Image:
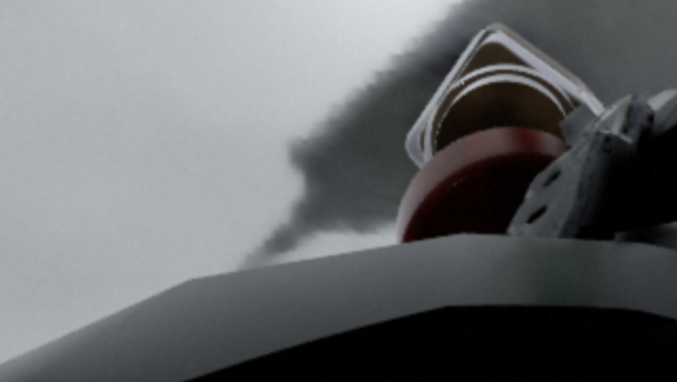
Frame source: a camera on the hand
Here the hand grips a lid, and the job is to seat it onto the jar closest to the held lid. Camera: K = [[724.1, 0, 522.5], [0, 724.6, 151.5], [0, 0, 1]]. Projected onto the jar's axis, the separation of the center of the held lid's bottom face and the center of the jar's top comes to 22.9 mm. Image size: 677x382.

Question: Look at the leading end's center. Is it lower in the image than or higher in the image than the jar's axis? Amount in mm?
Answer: lower, 11.7 mm

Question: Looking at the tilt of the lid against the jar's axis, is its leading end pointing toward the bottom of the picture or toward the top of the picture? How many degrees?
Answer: up, 10.2°

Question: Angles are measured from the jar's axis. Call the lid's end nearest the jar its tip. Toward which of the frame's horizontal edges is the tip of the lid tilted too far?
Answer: Toward the top edge

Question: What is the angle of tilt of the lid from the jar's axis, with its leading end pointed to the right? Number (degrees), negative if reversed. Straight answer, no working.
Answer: -10.0

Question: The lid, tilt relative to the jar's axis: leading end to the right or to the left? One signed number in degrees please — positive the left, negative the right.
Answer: 10.0
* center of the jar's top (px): (504, 151)
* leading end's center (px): (503, 228)
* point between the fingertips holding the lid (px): (509, 223)
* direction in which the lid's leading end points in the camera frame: [-0.18, -0.36, 0.92]
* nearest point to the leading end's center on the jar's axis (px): (502, 172)
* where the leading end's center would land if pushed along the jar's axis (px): (506, 199)
